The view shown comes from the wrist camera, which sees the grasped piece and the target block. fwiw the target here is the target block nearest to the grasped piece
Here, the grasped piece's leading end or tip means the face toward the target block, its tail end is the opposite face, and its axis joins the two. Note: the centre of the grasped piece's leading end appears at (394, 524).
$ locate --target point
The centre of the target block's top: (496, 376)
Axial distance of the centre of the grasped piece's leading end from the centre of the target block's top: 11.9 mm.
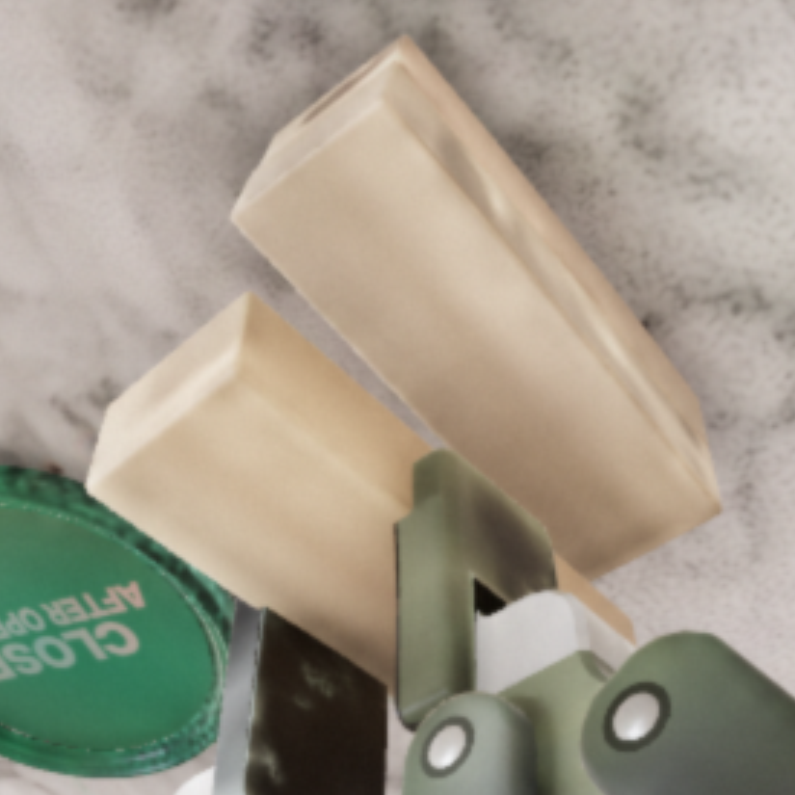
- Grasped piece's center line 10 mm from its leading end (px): (395, 582)
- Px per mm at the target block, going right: 7.8
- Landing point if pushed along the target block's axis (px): (402, 467)

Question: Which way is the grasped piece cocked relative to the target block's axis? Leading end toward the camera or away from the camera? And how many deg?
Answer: Toward, 4 degrees

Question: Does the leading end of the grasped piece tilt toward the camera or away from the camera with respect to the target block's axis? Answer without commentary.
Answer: Toward

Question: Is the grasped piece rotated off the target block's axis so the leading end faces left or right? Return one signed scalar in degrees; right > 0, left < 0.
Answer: -6

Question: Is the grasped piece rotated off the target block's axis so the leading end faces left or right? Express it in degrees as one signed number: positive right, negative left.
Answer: -6

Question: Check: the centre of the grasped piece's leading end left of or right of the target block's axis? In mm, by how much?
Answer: Left, 11.2 mm

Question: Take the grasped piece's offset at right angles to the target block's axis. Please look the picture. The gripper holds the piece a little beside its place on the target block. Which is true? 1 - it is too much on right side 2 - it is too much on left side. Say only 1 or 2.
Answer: 2

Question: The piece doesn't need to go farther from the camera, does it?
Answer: No, it doesn't.

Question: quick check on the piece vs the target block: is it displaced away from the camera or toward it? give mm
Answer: away from the camera, 16.3 mm

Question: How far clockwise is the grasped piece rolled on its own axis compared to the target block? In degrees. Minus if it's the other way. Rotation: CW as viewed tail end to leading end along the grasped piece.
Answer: -1
